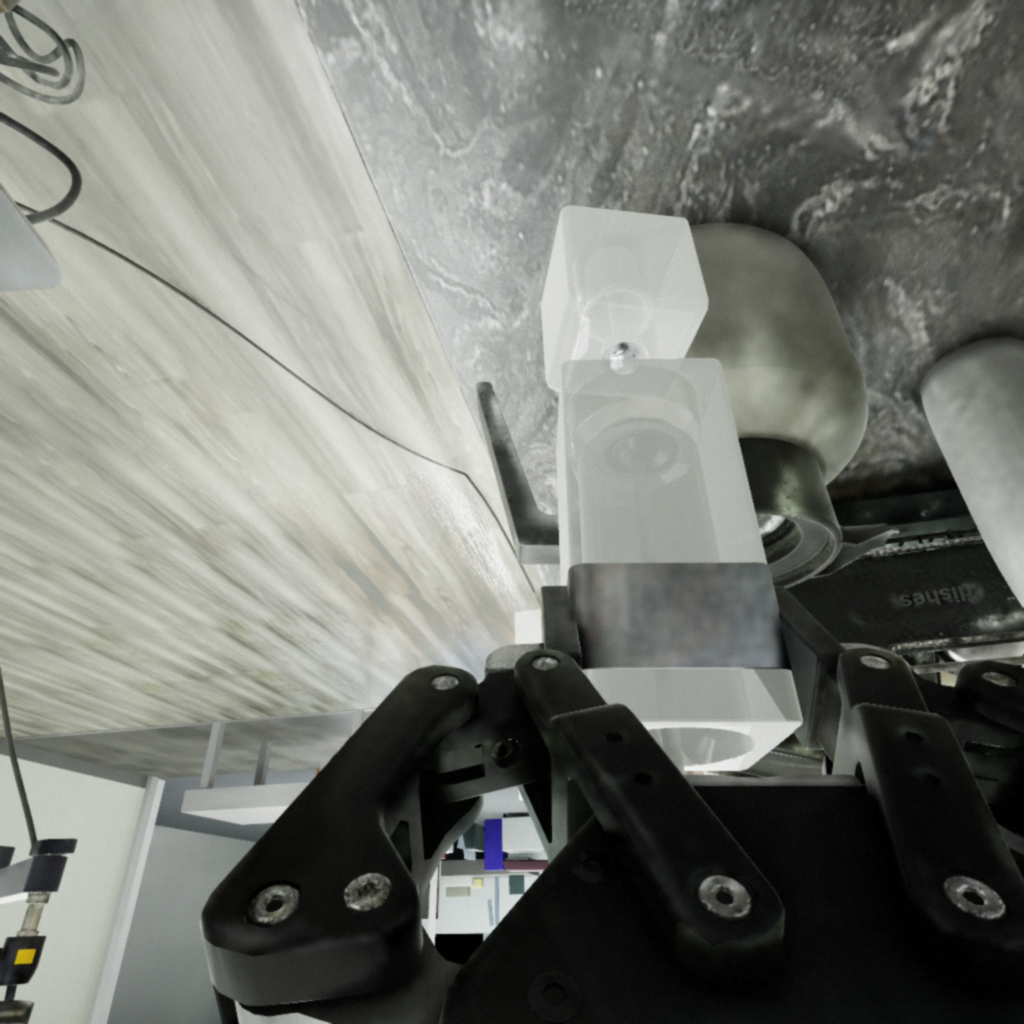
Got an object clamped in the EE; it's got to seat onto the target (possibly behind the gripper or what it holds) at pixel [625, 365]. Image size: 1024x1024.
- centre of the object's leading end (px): (631, 411)
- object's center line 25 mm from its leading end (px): (638, 474)
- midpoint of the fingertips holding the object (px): (658, 615)
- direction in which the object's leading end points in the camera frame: [0.01, -0.84, 0.55]
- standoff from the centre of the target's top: 22.3 mm
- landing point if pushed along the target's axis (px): (623, 361)

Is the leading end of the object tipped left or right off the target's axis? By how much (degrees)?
1° right

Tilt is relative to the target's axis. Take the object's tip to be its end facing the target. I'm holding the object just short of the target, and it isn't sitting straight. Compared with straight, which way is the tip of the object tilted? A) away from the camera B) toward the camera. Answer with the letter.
A

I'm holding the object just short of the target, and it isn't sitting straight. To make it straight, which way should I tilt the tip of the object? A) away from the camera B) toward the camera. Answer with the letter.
B

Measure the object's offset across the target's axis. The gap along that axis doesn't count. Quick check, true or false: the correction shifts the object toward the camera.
False

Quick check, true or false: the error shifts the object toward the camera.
True
